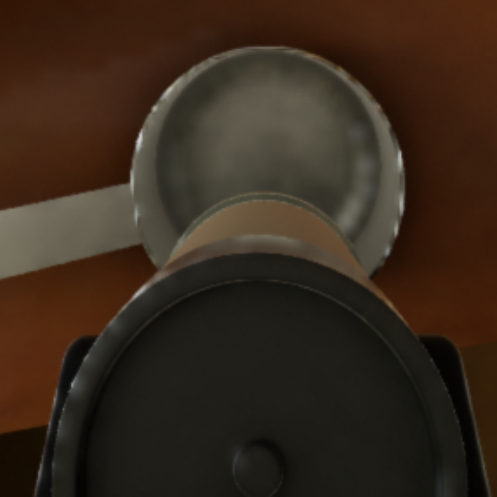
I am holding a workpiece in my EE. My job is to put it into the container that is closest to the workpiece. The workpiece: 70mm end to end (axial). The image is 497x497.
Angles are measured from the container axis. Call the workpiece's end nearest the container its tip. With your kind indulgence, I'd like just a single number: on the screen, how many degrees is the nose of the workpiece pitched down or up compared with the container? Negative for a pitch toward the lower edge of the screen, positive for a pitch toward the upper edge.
-8°
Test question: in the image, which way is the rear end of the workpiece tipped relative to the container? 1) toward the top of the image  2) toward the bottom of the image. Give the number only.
1
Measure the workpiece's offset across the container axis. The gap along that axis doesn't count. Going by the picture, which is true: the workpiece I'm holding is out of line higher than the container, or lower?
lower
